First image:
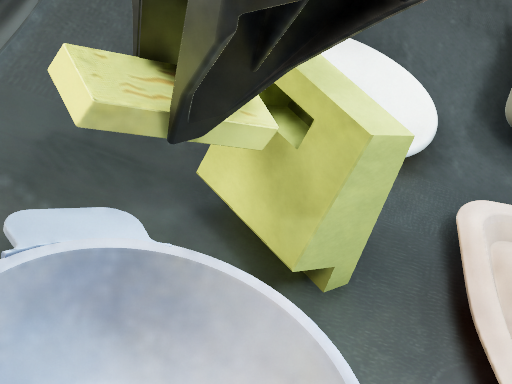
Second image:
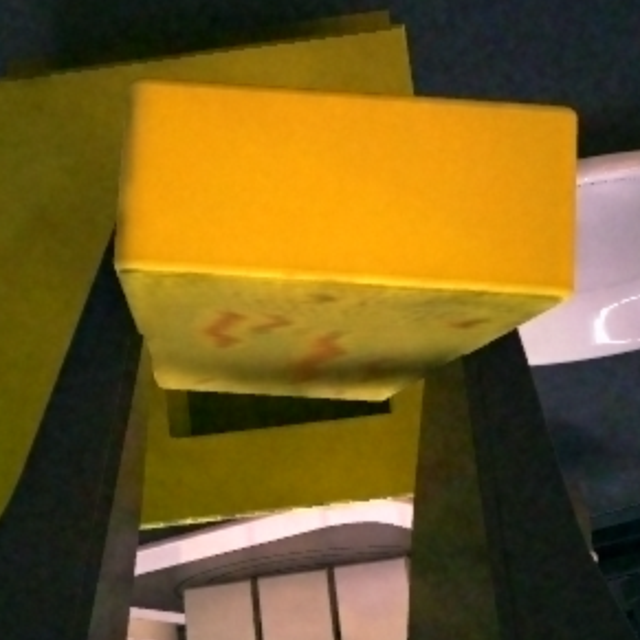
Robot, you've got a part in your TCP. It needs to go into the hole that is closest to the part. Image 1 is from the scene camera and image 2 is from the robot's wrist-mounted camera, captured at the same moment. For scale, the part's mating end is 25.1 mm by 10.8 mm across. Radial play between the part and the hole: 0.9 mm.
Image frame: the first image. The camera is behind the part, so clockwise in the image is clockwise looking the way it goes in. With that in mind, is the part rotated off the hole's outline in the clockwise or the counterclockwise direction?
It's rotated off in the clockwise direction.
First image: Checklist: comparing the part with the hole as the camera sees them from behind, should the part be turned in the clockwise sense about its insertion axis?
No
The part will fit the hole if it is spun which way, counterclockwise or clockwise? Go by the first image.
counterclockwise
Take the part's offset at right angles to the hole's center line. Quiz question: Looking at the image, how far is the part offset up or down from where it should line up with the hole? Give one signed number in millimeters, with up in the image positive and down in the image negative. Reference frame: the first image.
-1 mm
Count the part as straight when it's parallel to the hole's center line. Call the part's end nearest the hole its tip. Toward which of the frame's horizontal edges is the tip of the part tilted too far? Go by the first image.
Toward the bottom edge
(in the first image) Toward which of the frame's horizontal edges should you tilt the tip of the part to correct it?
Toward the top edge
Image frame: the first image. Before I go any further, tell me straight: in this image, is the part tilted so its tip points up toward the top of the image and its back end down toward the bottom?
No
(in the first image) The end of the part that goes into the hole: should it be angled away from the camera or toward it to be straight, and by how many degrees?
Away from the camera, 5.1°
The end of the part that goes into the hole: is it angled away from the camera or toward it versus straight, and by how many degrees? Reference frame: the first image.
Toward the camera, 5.1°
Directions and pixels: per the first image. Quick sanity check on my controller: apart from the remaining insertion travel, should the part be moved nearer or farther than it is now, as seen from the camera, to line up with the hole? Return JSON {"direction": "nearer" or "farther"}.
{"direction": "nearer"}
